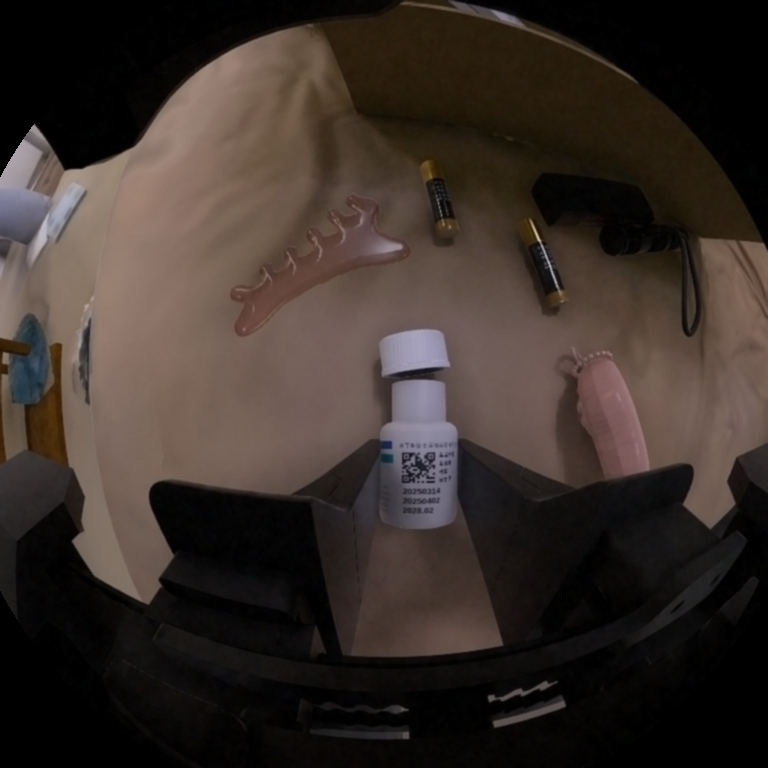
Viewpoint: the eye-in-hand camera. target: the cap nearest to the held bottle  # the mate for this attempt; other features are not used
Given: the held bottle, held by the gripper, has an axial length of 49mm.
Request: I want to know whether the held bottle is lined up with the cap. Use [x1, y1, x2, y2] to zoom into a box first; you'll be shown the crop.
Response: [270, 330, 530, 590]
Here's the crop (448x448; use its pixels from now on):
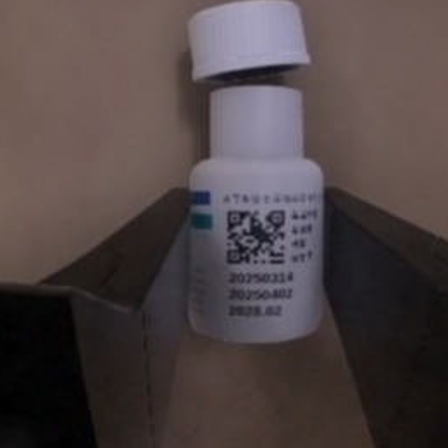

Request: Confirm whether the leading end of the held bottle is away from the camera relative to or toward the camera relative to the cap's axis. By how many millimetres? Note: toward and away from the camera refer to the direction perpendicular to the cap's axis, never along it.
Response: Hard to tell from this view: somewhere between 7 mm toward and 10 mm away. I'd look again from closer, or from another side.

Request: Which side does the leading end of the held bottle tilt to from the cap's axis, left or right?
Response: Right

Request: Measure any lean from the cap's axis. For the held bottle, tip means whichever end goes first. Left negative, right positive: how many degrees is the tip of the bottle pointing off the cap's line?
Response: 7°

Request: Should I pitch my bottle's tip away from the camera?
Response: No.

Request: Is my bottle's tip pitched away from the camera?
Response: Yes.

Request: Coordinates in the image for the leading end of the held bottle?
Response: (256, 94)

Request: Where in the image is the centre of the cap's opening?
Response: (252, 73)

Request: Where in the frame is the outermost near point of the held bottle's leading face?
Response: (255, 85)

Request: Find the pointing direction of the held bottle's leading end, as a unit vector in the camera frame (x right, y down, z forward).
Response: [0.01, -0.98, 0.19]

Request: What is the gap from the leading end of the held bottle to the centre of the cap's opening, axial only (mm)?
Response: 5 mm

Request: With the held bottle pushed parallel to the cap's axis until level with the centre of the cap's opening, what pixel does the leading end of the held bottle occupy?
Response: (253, 73)

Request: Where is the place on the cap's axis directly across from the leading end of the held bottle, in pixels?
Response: (255, 95)

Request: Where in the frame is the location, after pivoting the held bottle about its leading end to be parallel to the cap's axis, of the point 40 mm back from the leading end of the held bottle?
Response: (279, 280)

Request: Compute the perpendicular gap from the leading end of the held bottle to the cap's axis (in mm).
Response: 0 mm
